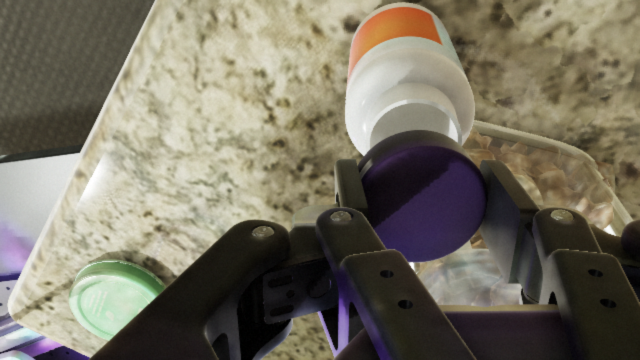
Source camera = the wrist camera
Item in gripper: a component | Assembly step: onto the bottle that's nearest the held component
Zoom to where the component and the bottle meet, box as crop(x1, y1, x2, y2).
crop(310, 70, 530, 290)
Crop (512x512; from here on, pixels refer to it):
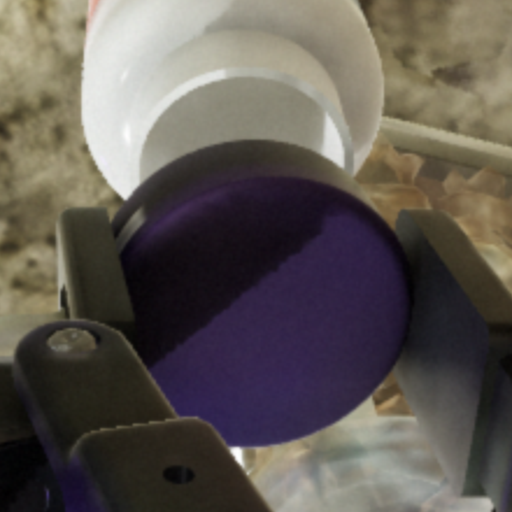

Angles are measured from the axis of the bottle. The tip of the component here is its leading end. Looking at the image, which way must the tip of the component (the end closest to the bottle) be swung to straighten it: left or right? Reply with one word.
right

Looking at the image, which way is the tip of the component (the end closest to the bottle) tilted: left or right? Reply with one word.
left

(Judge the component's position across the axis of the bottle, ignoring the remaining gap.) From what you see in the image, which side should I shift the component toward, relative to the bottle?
The right

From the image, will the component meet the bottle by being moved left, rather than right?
No

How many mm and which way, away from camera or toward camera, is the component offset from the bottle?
3 mm away from the camera.

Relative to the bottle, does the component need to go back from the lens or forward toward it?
Forward toward the lens, 3 mm.

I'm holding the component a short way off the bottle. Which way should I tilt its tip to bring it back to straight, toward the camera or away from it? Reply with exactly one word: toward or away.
toward

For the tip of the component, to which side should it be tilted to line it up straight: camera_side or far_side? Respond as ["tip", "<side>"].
["tip", "camera_side"]

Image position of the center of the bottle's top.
[240, 170]

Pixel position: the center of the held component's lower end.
[238, 272]

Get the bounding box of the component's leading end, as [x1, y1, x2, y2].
[94, 137, 381, 393]

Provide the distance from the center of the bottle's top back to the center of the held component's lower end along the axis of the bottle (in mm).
24

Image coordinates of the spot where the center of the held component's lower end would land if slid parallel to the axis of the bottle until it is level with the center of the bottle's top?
[228, 188]

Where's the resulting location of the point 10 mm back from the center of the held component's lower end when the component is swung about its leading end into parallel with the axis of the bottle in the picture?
[243, 312]

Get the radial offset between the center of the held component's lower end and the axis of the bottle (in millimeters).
3
